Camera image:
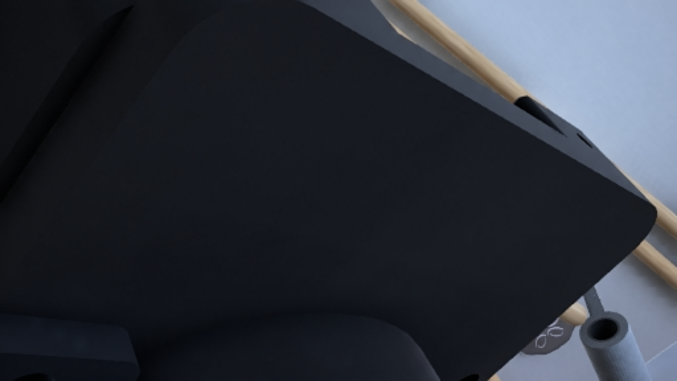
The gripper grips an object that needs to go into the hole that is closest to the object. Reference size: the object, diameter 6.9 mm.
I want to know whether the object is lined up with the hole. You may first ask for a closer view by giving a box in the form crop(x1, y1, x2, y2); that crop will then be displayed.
crop(520, 241, 660, 381)
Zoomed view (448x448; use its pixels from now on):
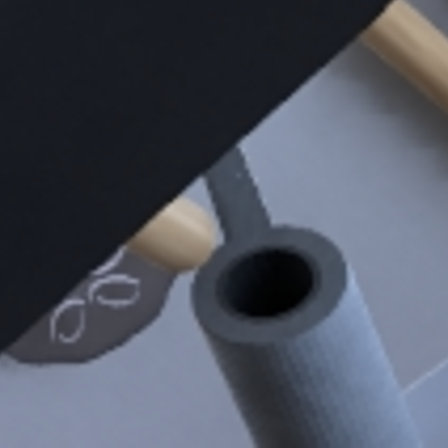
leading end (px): (189, 242)
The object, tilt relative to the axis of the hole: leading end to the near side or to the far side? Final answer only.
far side
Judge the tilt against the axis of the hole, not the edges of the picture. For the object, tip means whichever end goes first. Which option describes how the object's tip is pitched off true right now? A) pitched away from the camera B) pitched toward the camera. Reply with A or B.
A
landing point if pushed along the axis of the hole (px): (202, 271)
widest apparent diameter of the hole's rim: 92 px
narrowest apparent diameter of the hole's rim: 66 px
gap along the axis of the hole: 4 mm
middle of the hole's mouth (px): (268, 283)
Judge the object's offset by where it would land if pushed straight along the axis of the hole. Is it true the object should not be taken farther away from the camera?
Yes
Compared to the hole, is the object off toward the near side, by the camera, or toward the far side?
Toward the far side, 4 mm.
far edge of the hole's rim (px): (254, 253)
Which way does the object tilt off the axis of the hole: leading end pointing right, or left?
right
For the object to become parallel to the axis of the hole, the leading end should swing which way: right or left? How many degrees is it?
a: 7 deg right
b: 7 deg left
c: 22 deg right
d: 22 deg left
d
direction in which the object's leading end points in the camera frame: [0.74, 0.43, 0.52]
